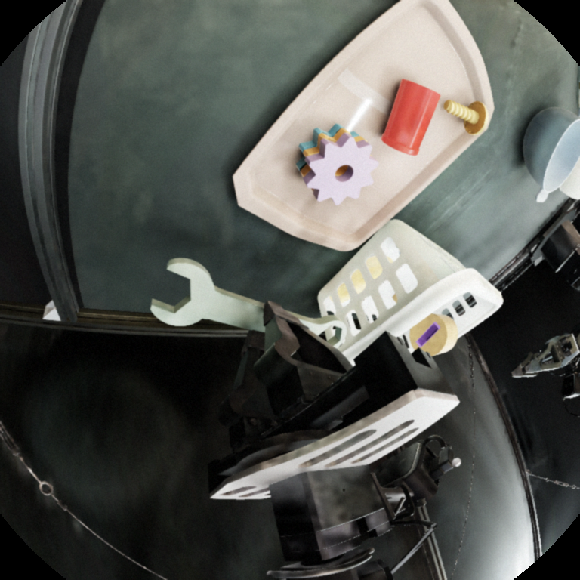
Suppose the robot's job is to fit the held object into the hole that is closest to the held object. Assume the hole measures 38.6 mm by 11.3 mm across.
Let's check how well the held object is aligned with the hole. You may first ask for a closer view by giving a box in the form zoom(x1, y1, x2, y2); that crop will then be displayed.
zoom(160, 160, 460, 460)
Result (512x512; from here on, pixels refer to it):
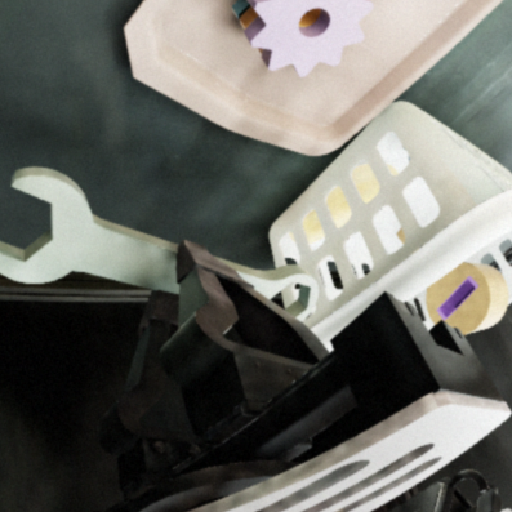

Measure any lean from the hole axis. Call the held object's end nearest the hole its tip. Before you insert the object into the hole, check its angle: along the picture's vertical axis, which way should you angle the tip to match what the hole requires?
Up

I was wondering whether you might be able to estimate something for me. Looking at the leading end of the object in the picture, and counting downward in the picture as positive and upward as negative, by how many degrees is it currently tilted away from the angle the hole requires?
+11°

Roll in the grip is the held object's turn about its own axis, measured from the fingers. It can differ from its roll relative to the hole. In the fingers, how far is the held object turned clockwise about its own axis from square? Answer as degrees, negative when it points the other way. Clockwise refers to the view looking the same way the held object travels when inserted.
-15

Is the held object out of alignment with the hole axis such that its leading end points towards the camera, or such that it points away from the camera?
Away

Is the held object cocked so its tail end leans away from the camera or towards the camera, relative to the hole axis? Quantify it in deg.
Towards, 3°

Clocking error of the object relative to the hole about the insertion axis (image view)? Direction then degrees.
CCW 15 deg

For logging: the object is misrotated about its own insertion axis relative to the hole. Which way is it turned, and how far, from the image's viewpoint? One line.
counterclockwise 15 degrees

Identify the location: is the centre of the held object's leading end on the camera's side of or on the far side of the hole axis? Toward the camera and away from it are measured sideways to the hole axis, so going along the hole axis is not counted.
Far side

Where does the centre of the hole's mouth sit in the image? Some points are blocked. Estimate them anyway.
[457, 298]

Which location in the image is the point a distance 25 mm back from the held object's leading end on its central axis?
[275, 297]

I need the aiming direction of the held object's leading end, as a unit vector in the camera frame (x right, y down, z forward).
[0.77, 0.30, 0.56]

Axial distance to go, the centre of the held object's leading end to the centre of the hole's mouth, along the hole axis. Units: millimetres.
Hard to tell at this size: about 176 to 217 mm. A closer look would help.

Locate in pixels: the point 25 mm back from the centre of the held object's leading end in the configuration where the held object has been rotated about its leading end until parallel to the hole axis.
[273, 306]

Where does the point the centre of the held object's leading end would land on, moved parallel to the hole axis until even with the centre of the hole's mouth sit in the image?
[452, 298]
